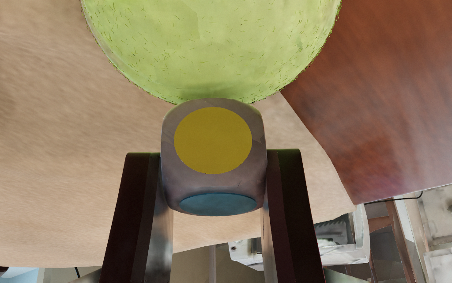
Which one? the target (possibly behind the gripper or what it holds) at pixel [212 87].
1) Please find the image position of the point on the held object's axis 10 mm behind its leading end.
[214, 161]
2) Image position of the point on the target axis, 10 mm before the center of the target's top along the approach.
[213, 127]
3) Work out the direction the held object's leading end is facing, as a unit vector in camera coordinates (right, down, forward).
[-0.03, -0.89, 0.45]
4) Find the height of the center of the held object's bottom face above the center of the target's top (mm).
5.9
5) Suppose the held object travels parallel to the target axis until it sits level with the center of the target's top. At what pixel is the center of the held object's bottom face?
[213, 96]
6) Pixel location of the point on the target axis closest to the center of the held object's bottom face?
[212, 110]
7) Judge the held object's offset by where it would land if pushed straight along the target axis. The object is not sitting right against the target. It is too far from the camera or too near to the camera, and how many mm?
Too far from the camera, by 3.7 mm.
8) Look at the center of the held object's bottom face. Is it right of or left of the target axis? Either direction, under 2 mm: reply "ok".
ok
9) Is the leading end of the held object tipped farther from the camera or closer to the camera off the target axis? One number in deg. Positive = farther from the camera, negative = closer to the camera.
-1
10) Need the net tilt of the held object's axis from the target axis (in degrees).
1
